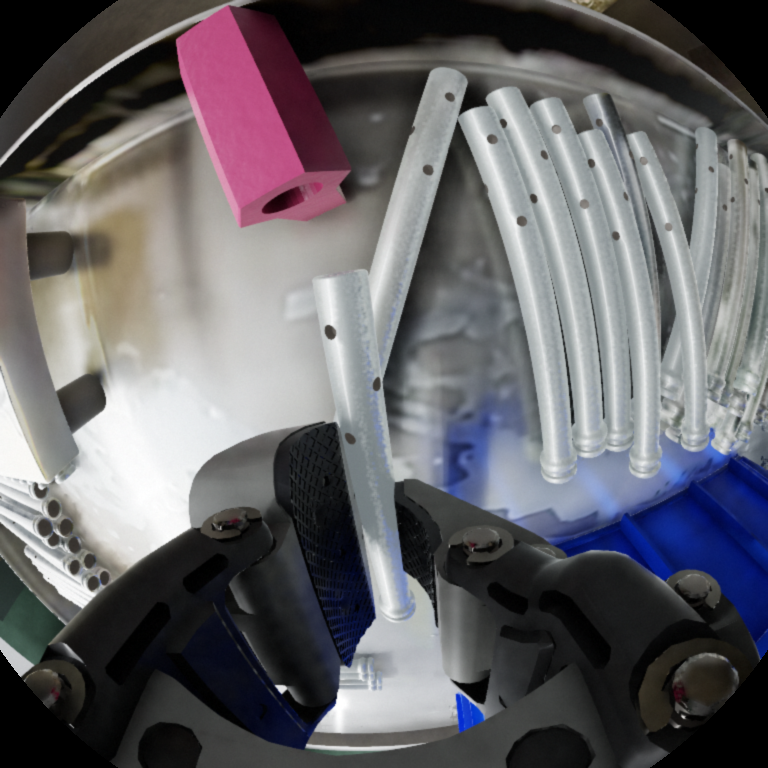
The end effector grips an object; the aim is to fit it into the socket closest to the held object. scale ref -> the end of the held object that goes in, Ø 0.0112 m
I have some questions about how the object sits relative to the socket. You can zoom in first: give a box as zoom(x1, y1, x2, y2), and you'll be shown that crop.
zoom(250, 0, 680, 430)
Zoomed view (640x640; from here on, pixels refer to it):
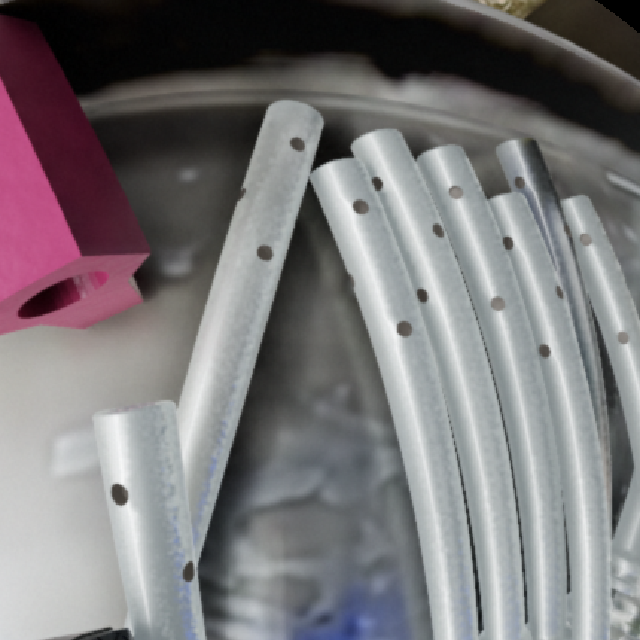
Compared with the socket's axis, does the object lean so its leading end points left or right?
Right
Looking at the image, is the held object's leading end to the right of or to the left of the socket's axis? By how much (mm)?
2.5 mm right
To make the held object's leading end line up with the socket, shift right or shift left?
Left
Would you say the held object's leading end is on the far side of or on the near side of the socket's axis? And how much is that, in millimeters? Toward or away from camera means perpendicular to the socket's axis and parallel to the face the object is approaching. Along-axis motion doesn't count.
0.2 mm to the far side
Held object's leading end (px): [133, 406]
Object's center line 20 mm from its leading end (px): [154, 544]
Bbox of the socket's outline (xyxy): [17, 271, 108, 318]
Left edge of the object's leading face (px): [92, 413]
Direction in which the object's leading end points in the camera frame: [-0.12, -0.91, -0.40]
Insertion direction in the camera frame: [-0.38, -0.85, -0.36]
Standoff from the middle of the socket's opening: 18.1 mm
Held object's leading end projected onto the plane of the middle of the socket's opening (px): [80, 287]
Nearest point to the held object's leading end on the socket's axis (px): [116, 414]
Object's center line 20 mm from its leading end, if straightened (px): [190, 536]
